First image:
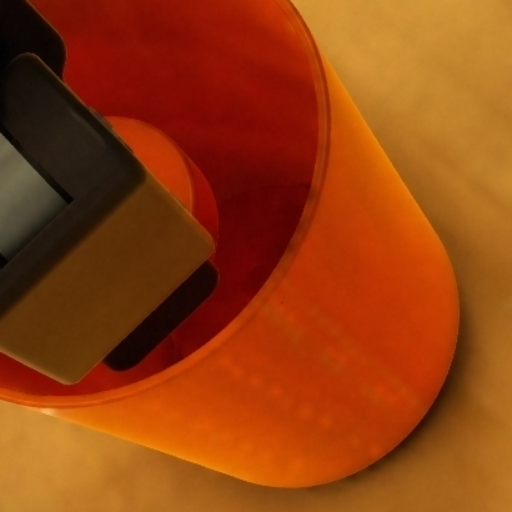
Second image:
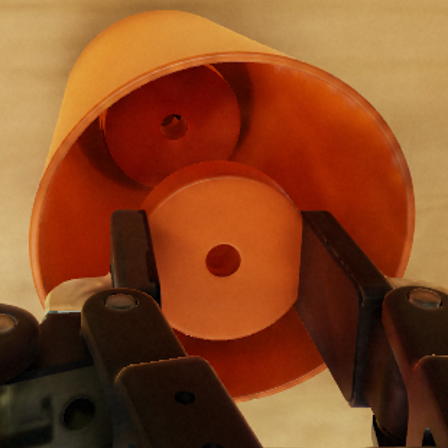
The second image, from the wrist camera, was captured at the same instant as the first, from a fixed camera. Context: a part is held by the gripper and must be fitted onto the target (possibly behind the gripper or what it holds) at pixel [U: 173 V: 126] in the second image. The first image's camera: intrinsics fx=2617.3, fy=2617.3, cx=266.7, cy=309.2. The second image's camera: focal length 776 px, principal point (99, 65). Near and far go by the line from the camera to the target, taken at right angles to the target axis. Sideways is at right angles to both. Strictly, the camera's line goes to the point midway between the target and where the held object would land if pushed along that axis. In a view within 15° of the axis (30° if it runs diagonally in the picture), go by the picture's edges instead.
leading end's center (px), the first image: (111, 249)
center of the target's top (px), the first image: (261, 284)
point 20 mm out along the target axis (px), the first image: (211, 244)
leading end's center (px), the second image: (214, 239)
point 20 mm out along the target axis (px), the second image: (187, 155)
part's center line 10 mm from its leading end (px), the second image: (223, 260)
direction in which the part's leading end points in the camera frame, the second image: [-0.03, -0.20, 0.98]
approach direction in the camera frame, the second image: [-0.08, -0.28, 0.96]
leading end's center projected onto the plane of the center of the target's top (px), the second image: (180, 161)
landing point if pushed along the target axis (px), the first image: (228, 334)
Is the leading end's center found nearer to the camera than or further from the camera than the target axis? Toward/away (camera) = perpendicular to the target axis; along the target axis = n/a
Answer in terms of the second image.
further
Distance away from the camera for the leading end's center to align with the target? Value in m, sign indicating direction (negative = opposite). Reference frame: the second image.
-0.0101
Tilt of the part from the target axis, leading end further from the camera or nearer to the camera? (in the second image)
further
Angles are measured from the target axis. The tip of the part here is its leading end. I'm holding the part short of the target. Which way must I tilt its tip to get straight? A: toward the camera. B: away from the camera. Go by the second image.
A
